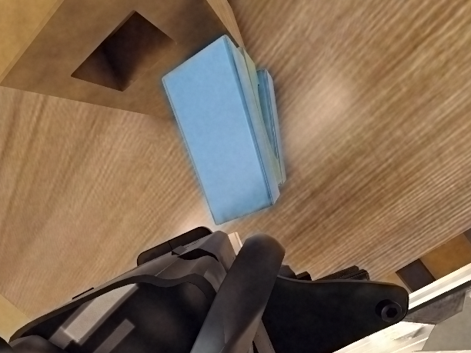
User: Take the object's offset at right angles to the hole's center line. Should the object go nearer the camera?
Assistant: No
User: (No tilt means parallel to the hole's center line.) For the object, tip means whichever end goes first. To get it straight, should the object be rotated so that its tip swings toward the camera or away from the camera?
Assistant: Toward the camera
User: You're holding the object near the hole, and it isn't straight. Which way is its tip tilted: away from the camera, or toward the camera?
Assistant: away
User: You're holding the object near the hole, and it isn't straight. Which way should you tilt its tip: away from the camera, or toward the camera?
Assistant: toward
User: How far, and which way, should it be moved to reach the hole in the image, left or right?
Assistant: 2.8 mm right
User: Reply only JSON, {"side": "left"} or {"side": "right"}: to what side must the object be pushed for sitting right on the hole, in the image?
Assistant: {"side": "right"}
